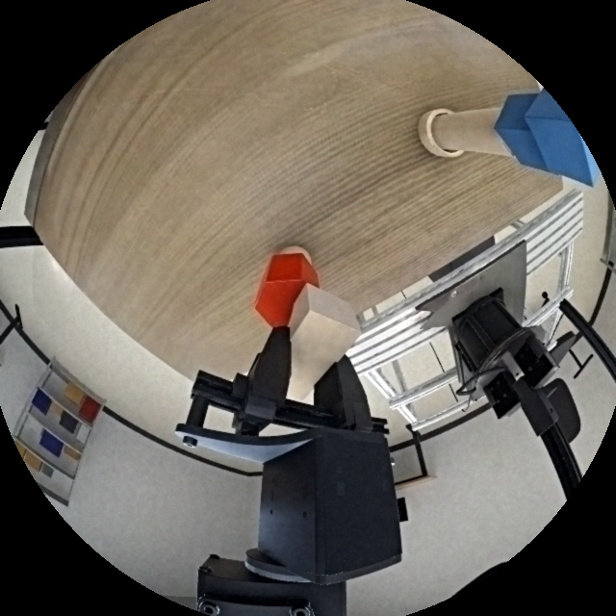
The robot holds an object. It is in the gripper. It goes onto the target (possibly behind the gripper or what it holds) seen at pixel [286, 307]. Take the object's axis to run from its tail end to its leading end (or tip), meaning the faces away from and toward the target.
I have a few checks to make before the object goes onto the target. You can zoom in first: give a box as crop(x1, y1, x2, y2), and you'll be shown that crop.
crop(200, 210, 380, 390)
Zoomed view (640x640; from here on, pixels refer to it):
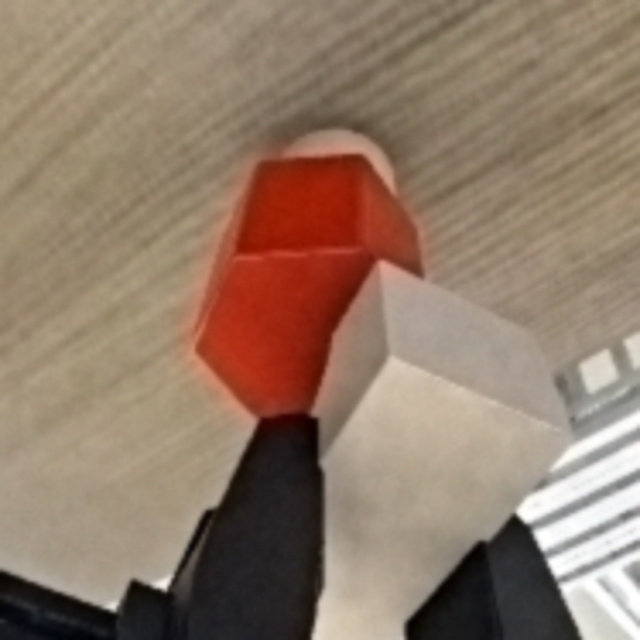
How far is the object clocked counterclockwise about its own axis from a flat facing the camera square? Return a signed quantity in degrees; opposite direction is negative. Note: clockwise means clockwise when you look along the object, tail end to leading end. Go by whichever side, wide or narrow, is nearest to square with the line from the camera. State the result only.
-30
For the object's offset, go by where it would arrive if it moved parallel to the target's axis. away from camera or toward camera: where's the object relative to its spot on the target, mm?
away from camera, 10 mm
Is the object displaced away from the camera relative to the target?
Yes
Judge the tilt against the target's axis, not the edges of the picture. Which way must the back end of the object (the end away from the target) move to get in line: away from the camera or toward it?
Away from the camera
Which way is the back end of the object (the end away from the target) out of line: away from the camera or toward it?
Toward it
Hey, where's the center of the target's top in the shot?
(307, 346)
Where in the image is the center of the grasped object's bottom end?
(366, 435)
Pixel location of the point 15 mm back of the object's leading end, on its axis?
(369, 492)
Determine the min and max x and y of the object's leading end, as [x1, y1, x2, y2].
[223, 256, 535, 566]
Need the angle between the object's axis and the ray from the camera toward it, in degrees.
39
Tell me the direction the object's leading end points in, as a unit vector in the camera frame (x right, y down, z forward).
[-0.05, -0.54, 0.84]
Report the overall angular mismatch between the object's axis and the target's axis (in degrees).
5
